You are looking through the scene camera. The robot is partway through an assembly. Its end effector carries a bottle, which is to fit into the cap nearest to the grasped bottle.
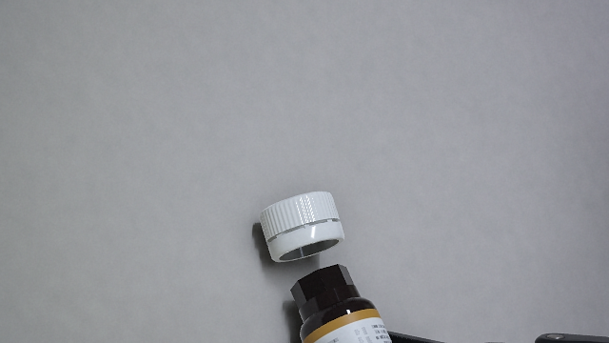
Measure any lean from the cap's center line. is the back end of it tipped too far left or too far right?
right
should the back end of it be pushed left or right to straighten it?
left
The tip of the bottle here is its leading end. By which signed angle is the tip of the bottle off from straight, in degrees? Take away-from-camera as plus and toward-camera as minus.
+6°
